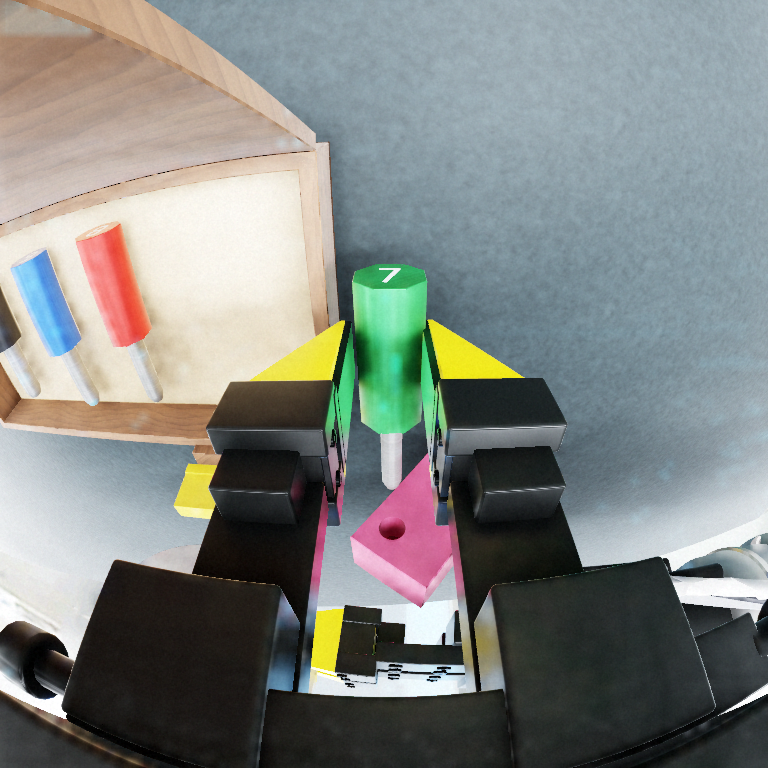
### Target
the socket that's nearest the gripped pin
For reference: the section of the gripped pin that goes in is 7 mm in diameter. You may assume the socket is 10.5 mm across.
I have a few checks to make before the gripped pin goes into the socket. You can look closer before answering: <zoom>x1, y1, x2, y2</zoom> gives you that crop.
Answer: <zoom>300, 410, 480, 590</zoom>
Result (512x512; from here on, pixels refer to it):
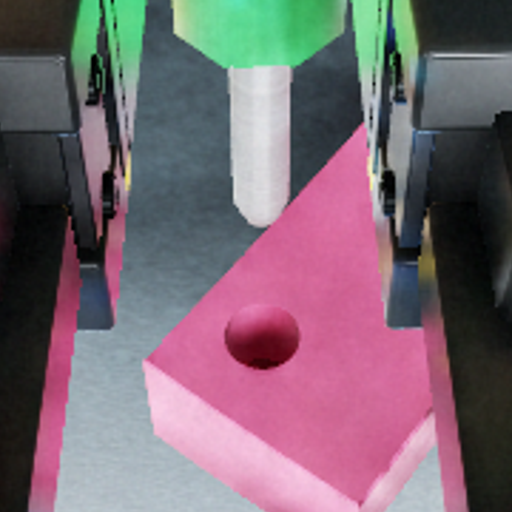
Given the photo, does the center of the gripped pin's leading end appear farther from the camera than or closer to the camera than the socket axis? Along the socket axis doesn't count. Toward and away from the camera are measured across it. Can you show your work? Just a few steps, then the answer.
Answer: Leading end at (261, 215), socket at (262, 336)
Gap along the axis ≈ 16.9 mm
Pushed straight in, it lands at (259, 281)
Its miss has a component of 54.2 px farther from the camera
Scale that way ≈ 6.1 px/mm
Offset = 54.2 / 6.1 = 8.9 mm
Final answer: farther
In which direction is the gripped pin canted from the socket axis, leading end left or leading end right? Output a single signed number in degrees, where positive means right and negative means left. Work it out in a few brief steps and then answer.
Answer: Leading end at (261, 215)
30 mm back along its center line: (259, 45)
If it were straight, that would be at (264, 59)
The difference has a component of 4.9 px left
At about 9.02 px/mm, that's 4.9 / 9.02 = 0.5 mm
Its back end leans asin(0.5 / 30) = 1° that way, so its leading end points right
Final answer: 1
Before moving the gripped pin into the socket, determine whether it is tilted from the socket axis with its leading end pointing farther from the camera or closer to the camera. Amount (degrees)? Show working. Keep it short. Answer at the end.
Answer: If it were straight, the gripped pin would be seen about 35° from end-on
It's seen about 39° from end-on
Its back end leans 39 - 35 = 4° farther from the camera, so its leading end points closer to the camera
Final answer: 4 degrees closer
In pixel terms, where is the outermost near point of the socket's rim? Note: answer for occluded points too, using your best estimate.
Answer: (261, 369)
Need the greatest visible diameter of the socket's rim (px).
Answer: 76
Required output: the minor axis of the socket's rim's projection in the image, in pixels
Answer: 65
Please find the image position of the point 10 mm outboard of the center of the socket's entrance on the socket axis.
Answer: (263, 300)
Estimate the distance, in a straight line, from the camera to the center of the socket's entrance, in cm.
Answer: 15.6 cm
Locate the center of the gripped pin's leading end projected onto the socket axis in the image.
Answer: (264, 272)
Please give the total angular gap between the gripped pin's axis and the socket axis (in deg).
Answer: 4
